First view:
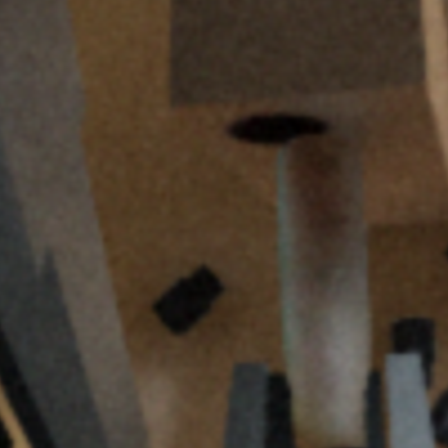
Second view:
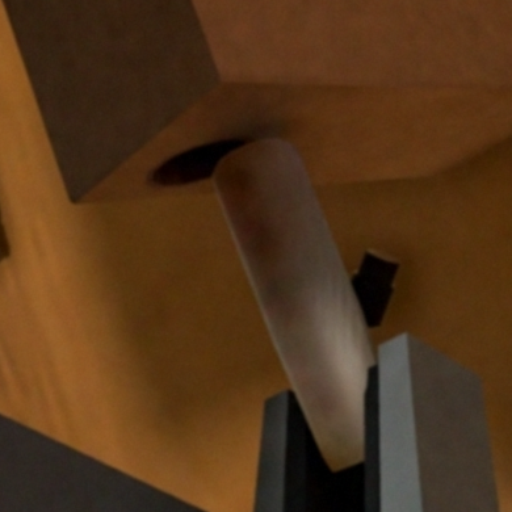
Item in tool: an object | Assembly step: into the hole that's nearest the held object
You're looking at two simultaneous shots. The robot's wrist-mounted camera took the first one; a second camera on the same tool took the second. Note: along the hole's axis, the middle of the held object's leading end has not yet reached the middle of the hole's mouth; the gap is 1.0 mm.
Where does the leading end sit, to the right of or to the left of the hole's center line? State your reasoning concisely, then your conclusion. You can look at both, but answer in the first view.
Leading end at (318, 143), hole at (277, 130)
Gap along the axis ≈ 1.0 mm
Pushed straight in, it lands at (318, 135)
Its miss has a component of 40.6 px to the right
Scale that way ≈ 7.96 px/mm
Offset = 40.6 / 7.96 = 5.1 mm
Final answer: Right

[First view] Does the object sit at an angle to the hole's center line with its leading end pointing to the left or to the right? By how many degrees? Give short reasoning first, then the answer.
Leading end at (318, 143)
30 mm back along its center line: (328, 382)
If it were straight, that would be at (326, 382)
The difference has a component of 2.2 px to the right
At about 8.32 px/mm, that's 2.2 / 8.32 = 0.3 mm
Its back end leans asin(0.3 / 30) = 1° that way, so its leading end points to the left
Final answer: 1 degree left

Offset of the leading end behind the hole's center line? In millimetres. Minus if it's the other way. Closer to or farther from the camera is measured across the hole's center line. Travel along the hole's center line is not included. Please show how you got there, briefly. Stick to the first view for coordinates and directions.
The first view: leading end at (318, 143), hole at (277, 130)
The second view: leading end at (250, 153), hole at (202, 163)
Let g be the gap along the axis, d the offset away from the first view's camera, and s the offset to the right in the first view
s ≈ 5.1 mm
In the first view it looks 1.7 mm out along the axis: 0.95 g + 0.3 d - 0.01 s = 1.7
In the second view it looks 5.6 mm across the axis (right is positive): 0.58 d + 0.81 s = 5.6
Solving: g = 1.0 mm, d = 2.5 mm
Final answer: 2.5

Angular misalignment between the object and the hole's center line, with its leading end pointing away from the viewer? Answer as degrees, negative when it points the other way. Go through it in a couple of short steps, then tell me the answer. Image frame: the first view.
If it were straight, the object would be seen about 73° from end-on
It's seen about 74° from end-on
Its back end leans 74 - 73 = 1° away from the viewer, so its leading end points toward the viewer
Final answer: -1

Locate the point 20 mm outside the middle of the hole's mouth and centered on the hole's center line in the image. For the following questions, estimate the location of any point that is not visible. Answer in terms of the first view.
(281, 290)

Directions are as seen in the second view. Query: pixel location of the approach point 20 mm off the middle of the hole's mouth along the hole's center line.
(259, 320)

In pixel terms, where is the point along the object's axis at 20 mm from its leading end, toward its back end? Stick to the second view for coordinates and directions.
(311, 310)

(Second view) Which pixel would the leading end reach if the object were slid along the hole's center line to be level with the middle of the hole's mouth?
(247, 145)
